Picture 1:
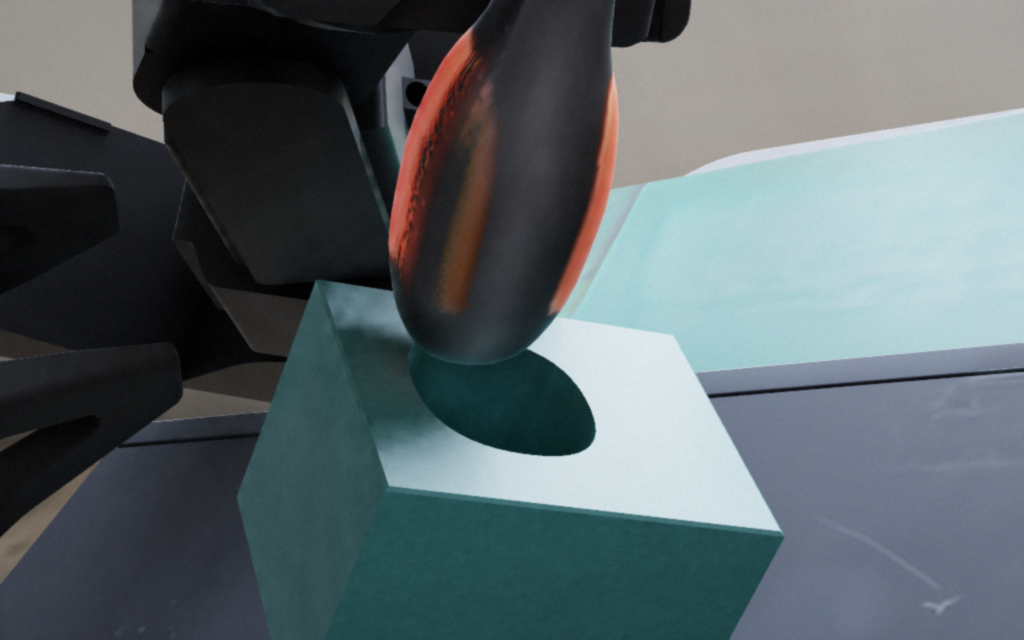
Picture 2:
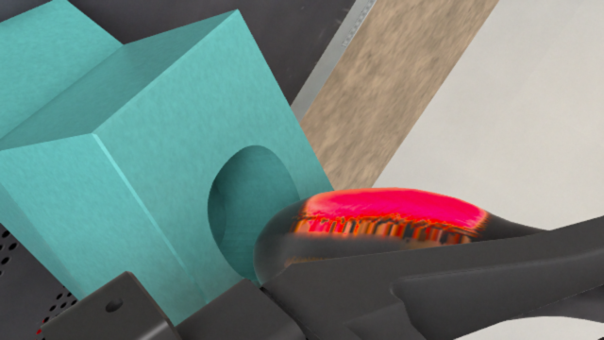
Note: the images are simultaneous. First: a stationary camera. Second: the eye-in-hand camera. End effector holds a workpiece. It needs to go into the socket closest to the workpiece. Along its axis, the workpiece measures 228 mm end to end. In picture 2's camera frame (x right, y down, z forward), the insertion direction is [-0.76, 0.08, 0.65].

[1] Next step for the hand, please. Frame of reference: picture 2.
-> Swing the workpiece's rear end 4° toward the top of the picture and 7° to the near side, pivoting on its leading end. Shift the workpiece 0.0107 m toward the top of the picture and 0.0007 m to the far side. Then guide it straight in.
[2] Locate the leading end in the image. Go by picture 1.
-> (457,338)
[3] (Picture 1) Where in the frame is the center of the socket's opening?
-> (502,393)
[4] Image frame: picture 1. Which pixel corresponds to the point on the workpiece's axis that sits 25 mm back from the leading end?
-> (492,214)
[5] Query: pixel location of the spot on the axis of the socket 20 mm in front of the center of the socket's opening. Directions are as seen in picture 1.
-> (545,294)
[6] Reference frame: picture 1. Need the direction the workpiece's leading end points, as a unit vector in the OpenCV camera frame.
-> [-0.24, 0.78, 0.57]
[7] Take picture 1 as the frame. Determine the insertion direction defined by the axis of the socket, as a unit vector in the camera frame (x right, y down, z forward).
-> [-0.34, 0.80, 0.49]
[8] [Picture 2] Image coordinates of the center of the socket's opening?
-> (258,212)
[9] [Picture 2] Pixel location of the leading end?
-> (270,255)
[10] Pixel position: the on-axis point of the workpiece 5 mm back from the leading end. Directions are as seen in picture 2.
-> (287,256)
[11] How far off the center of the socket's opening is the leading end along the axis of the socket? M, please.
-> 0.0046 m
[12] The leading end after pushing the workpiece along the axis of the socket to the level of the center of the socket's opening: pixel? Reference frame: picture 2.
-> (257,255)
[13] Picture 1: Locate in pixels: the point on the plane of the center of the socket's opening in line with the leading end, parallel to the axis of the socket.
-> (448,360)
